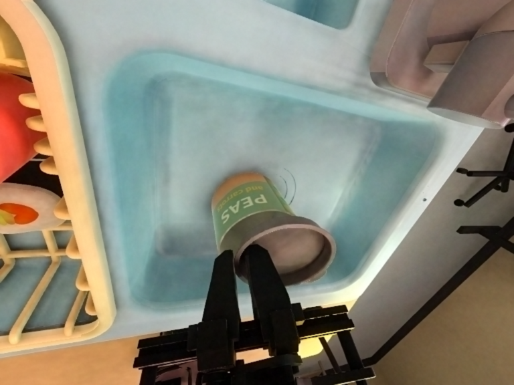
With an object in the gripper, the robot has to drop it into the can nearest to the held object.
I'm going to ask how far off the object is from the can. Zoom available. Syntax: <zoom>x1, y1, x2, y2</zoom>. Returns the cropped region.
<zoom>200, 130, 380, 310</zoom>
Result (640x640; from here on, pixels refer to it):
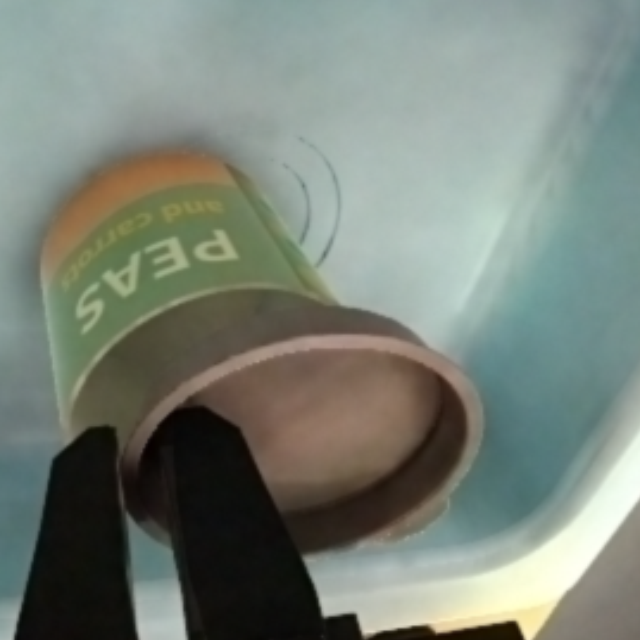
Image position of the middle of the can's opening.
[222, 411]
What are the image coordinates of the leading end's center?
[290, 420]
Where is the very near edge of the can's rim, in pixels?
[171, 306]
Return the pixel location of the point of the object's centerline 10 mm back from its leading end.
[303, 465]
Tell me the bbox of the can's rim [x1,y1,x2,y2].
[69, 287, 362, 512]
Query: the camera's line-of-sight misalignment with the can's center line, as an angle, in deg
49 deg
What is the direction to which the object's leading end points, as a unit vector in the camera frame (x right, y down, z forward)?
[-0.13, -0.58, 0.80]
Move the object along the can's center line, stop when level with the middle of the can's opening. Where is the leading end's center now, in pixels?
[276, 392]
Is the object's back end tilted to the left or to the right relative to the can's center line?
left
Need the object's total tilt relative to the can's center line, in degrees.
9 deg
